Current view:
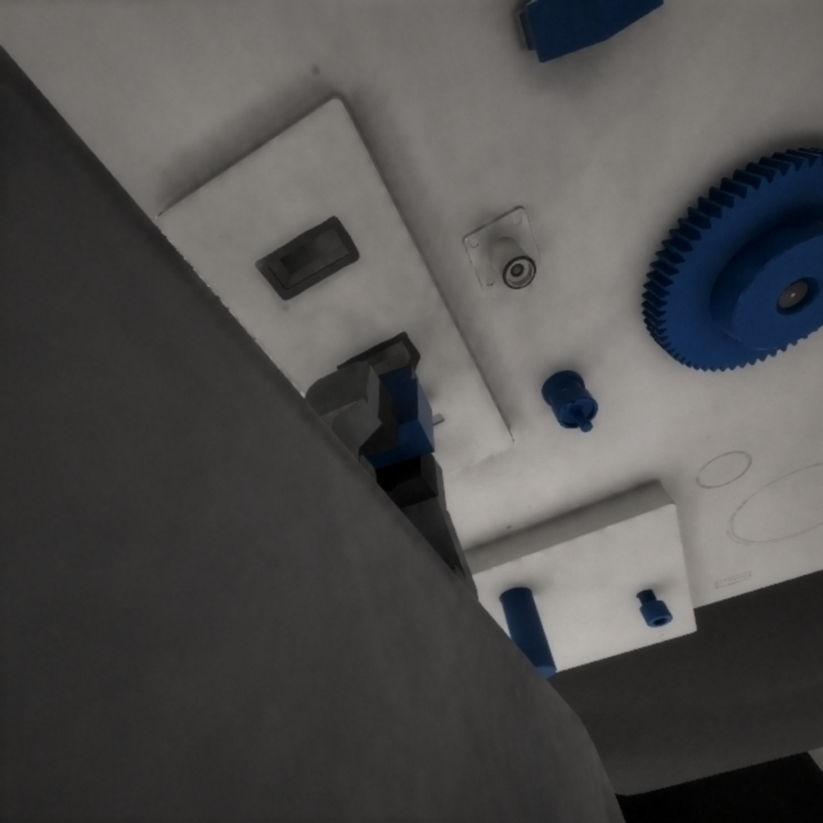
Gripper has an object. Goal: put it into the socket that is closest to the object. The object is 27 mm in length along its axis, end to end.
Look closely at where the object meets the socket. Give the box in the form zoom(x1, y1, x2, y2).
zoom(320, 290, 480, 450)
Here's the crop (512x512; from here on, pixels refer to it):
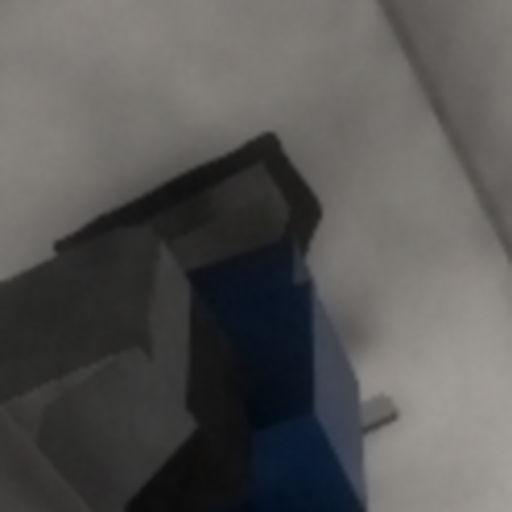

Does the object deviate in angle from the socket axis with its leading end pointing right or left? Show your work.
Leading end at (223, 296)
10 mm back along its center line: (221, 365)
If it were straight, that would be at (230, 363)
The difference has a component of 9.8 px left
At about 11.55 px/mm, that's 9.8 / 11.55 = 0.8 mm
Its back end leans asin(0.8 / 10) = 5° that way, so its leading end points right
Answer: Right

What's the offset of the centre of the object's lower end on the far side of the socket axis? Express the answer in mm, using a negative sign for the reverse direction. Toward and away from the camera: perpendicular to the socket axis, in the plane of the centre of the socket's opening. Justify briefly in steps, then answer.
Leading end at (223, 296), socket at (199, 245)
Gap along the axis ≈ 4.7 mm
Pushed straight in, it lands at (220, 268)
Its miss has a component of 24.3 px to the far side
Scale that way ≈ 8.89 px/mm
Offset = 24.3 / 8.89 = 2.7 mm
Answer: 2.7
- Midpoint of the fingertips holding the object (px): (191, 420)
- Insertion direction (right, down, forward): [-0.10, -0.63, 0.77]
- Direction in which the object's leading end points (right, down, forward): [-0.02, -0.65, 0.76]
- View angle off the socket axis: 33°
